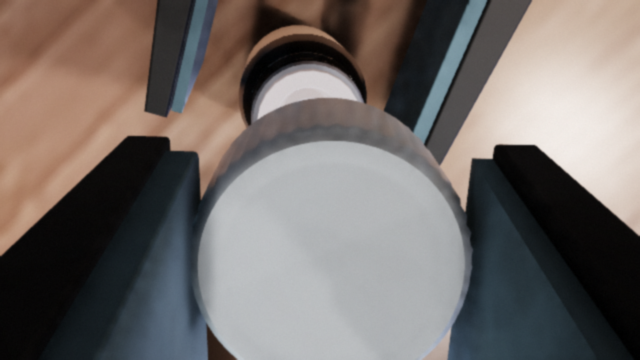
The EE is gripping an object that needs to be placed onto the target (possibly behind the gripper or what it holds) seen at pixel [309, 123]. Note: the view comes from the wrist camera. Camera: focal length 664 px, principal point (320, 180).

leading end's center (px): (327, 214)
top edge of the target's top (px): (309, 69)
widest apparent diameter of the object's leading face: 238 px
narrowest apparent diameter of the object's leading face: 224 px
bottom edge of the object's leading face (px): (326, 322)
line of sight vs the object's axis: 19 degrees
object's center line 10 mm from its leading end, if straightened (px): (335, 248)
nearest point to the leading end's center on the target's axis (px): (327, 184)
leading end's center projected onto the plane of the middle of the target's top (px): (310, 145)

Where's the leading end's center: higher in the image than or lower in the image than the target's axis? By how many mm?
3.6 mm lower

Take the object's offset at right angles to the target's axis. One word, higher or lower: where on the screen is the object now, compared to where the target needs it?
lower
